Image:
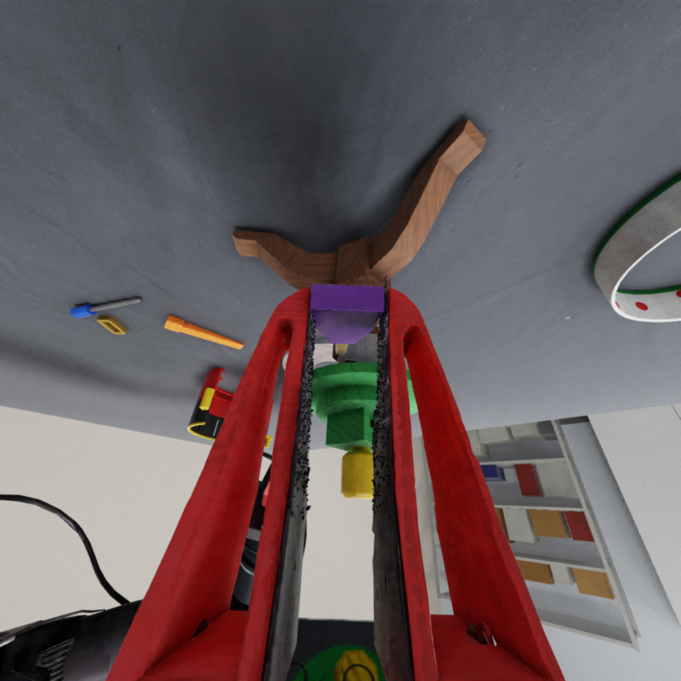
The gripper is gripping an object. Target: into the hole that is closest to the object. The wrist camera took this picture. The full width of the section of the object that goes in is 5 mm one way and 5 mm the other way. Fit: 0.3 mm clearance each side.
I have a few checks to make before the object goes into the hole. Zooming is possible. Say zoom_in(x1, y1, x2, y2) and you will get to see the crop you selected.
zoom_in(290, 300, 390, 400)
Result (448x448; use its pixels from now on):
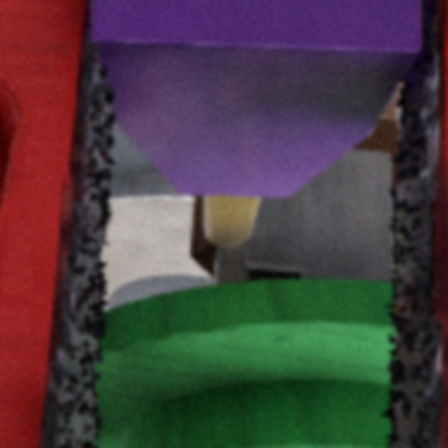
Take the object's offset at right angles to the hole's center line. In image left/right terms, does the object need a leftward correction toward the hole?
No
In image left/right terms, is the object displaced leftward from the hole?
Yes
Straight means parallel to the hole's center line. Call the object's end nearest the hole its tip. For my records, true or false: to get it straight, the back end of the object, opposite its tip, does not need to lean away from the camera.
False
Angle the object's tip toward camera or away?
toward
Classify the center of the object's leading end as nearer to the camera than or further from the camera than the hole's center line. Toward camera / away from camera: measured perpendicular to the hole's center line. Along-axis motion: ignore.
Further
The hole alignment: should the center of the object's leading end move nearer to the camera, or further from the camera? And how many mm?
Nearer, 4.6 mm
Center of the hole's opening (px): (274, 291)
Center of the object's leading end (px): (227, 225)
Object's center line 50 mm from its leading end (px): (241, 112)
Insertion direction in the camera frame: [-0.07, 0.53, 0.85]
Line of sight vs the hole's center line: 27°
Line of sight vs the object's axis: 9°
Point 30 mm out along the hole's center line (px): (309, 139)
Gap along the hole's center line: 4.4 mm
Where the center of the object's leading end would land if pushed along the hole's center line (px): (224, 244)
